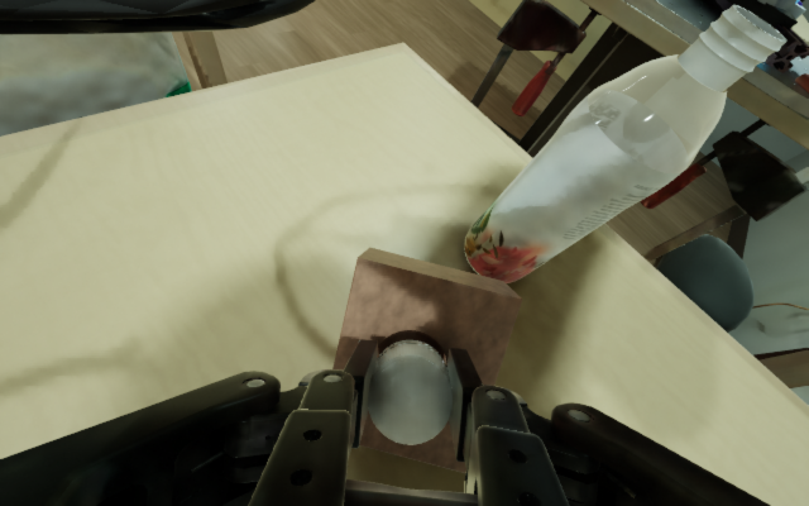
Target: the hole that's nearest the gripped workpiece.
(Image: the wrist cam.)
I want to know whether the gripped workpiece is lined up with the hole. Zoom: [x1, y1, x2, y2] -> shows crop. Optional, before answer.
[330, 250, 510, 430]
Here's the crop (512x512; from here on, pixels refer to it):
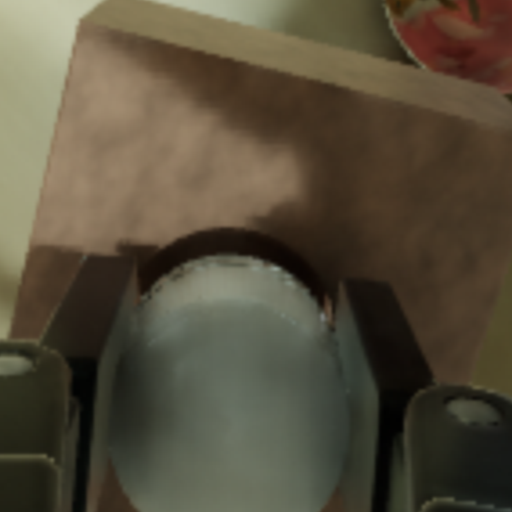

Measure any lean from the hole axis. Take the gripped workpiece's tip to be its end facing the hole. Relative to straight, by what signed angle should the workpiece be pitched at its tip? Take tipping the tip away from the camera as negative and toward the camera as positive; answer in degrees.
+16.7°

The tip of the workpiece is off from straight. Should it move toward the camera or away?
toward
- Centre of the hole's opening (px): [228, 325]
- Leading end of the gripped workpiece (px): [228, 368]
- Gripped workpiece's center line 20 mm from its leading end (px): [228, 415]
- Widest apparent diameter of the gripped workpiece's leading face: 233 px
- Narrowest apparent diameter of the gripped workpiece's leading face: 221 px
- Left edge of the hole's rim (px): [125, 316]
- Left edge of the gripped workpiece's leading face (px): [118, 359]
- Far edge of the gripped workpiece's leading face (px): [220, 487]
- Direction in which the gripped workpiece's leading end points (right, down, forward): [0.02, 0.13, 0.99]
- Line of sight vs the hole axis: 29.5°
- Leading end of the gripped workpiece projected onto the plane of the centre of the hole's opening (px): [231, 325]
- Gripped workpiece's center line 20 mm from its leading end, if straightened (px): [222, 462]
